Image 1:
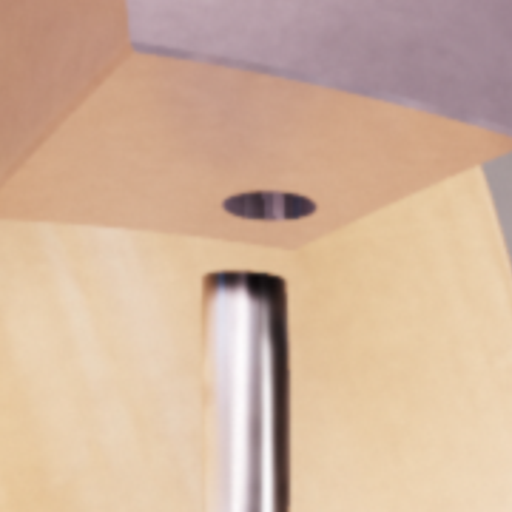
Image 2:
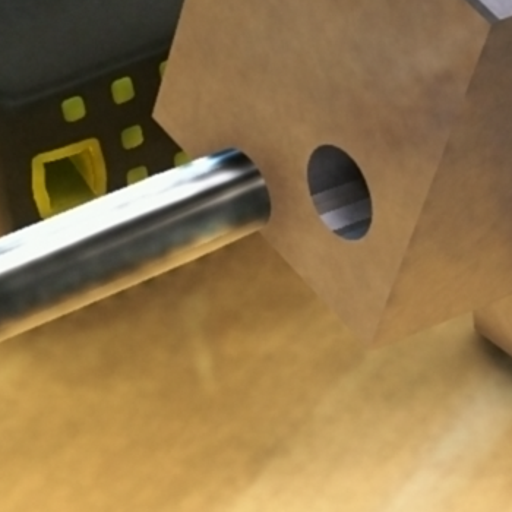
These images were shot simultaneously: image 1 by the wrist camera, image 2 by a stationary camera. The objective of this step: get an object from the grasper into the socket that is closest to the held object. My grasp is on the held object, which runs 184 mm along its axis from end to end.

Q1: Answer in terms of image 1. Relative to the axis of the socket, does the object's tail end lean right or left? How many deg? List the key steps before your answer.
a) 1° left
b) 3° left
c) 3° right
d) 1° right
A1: Leading end at (244, 279)
20 mm back along its center line: (245, 473)
If it were straight, that would be at (255, 472)
The difference has a component of 10.2 px left
At about 10.62 px/mm, that's 10.2 / 10.62 = 1.0 mm
Its tail end leans asin(1.0 / 20) = 3° that way, so its leading end points right
=> b
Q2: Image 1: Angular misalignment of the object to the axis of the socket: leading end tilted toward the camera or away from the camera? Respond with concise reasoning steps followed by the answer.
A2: If it were straight, the object would be seen about 73° from end-on
It's seen about 76° from end-on
Its tail end leans 76 - 73 = 3° away from the camera, so its leading end points toward the camera
=> toward
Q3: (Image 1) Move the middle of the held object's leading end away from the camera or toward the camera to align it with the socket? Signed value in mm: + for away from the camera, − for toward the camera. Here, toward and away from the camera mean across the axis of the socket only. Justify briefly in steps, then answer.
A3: Image 1: leading end at (244, 279), socket at (269, 206)
Image 2: leading end at (244, 188), socket at (339, 192)
Let g be the gap along the axis, d the offset away from image 1's camera, and s the offset to the right in image 1
s ≈ -2.9 mm
In image 1 it looks 7.4 mm out along the axis: 0.94 g + 0.35 d = 7.4
In image 2 it looks -3.3 mm across the axis (down is positive): 0.91 d + 0.41 s = -3.3
Solving: g = 8.7 mm, d = -2.3 mm
=> 2.3
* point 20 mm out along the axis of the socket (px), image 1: (282, 391)
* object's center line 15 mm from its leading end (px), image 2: (110, 241)
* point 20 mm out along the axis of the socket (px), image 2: (170, 253)
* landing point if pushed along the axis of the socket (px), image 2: (316, 163)
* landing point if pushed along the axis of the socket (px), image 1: (238, 199)
